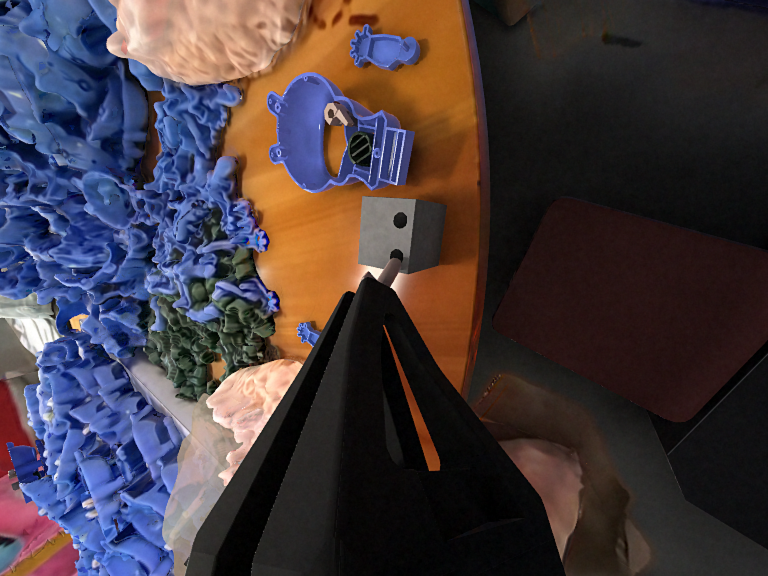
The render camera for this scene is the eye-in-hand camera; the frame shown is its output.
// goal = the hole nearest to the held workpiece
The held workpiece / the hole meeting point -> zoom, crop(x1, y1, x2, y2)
crop(310, 210, 410, 310)
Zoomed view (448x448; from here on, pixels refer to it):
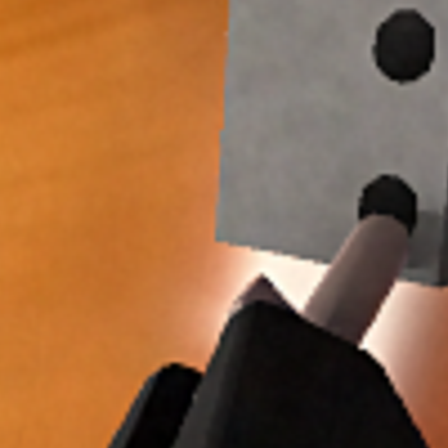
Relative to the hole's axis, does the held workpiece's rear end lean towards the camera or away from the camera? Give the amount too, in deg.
Towards, 9 degrees
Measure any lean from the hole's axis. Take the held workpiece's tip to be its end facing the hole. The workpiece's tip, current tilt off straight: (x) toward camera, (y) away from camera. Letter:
y
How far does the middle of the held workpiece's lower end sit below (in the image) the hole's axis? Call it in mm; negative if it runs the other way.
3.2
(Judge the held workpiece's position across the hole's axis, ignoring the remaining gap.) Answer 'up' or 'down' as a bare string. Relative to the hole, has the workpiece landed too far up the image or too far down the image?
down
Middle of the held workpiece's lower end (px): [382, 241]
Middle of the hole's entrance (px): [388, 209]
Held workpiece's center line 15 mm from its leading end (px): [340, 312]
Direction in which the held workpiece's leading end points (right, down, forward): [0.30, -0.52, 0.80]
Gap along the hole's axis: 3.1 mm
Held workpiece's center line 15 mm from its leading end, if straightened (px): [303, 257]
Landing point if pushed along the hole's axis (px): [397, 238]
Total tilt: 24 degrees
